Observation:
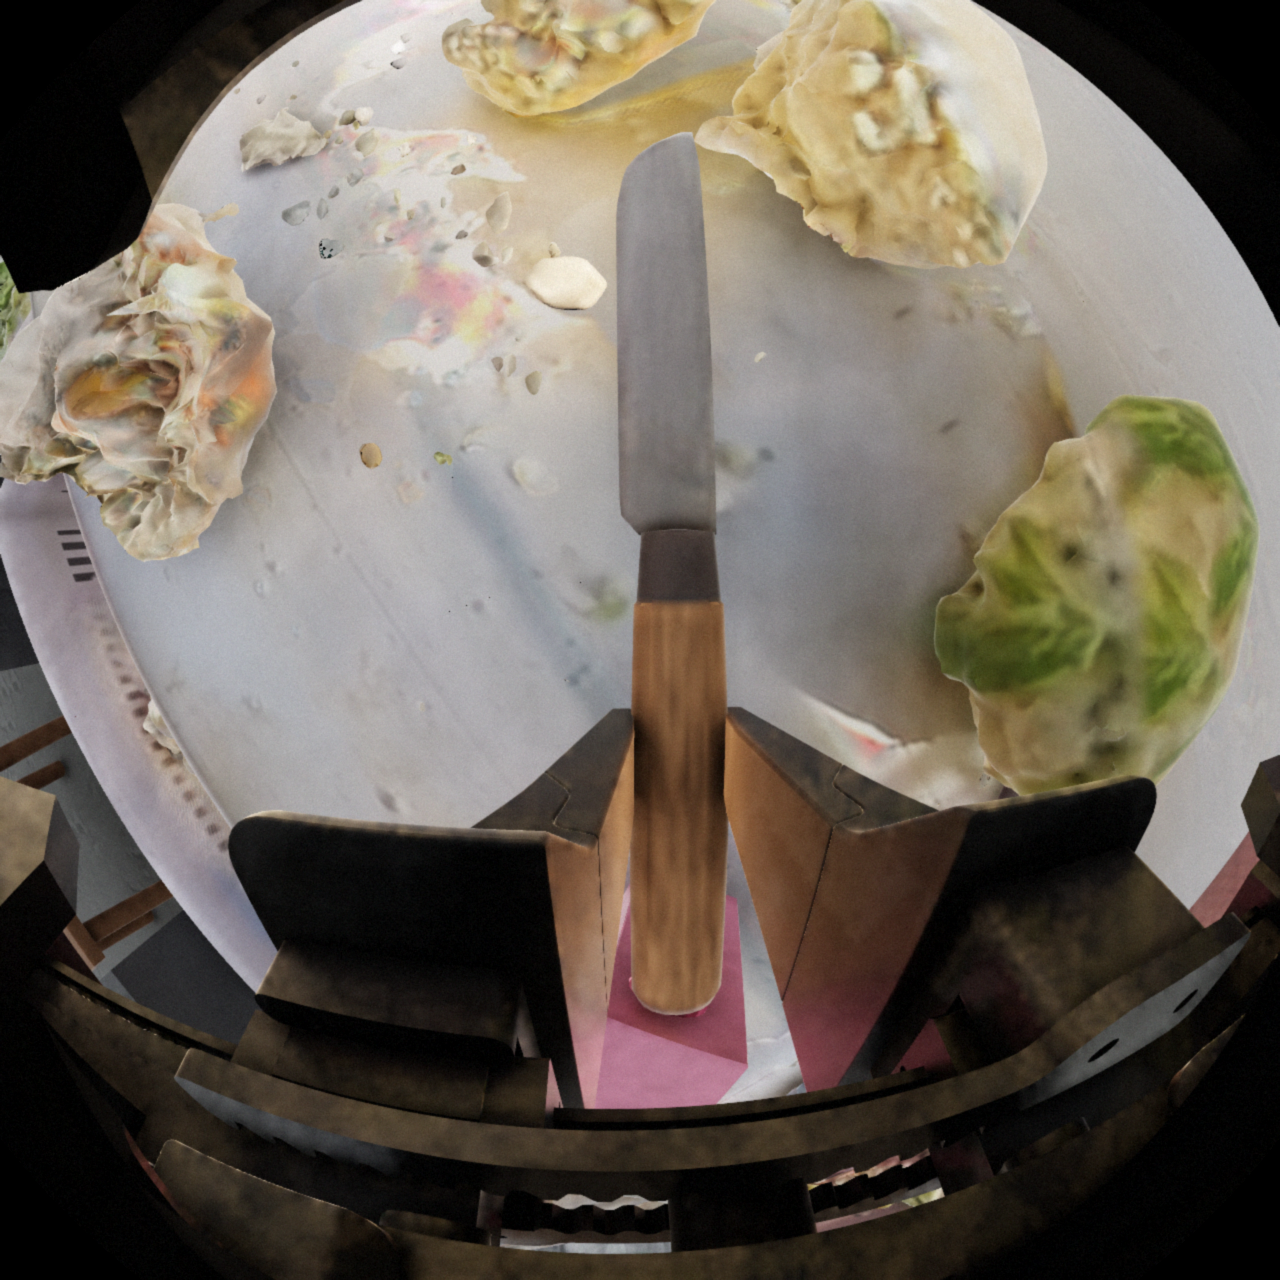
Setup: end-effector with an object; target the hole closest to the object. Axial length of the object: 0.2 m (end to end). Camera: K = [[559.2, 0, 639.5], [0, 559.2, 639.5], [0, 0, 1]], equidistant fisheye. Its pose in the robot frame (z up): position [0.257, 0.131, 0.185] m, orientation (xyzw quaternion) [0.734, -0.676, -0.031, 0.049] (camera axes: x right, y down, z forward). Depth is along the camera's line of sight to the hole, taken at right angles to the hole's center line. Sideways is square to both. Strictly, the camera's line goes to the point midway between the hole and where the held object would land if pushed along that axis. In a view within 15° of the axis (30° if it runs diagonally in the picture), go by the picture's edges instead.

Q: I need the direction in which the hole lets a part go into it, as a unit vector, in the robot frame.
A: [-0.95, 0.32, 0.00]

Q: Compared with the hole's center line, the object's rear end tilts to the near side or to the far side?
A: near side

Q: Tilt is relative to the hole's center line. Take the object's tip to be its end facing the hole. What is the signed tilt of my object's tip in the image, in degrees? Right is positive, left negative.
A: 21°

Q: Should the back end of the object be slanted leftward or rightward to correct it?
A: It should be slanted rightward.

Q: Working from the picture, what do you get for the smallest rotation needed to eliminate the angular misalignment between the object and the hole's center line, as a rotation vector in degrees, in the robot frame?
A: [1, 2, -25]

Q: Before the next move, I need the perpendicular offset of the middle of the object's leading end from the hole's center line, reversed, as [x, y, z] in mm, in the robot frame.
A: [-0.2, -0.7, -6.9]

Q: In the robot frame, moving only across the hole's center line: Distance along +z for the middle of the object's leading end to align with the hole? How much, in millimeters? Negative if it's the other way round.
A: -7

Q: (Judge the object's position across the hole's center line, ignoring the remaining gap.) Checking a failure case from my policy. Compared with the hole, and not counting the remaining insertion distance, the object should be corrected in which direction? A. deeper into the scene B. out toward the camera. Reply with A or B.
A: A

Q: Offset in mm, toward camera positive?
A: 7 mm

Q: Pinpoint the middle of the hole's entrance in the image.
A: x=668, y=994

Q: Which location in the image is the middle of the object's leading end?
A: x=675, y=998

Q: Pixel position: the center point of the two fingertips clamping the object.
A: x=667, y=733

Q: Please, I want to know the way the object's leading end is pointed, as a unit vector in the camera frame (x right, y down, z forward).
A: [0.02, 0.99, 0.15]

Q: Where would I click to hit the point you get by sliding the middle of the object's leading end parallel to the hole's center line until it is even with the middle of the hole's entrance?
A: x=667, y=1010

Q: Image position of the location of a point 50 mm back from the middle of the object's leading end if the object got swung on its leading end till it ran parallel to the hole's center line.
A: x=773, y=836
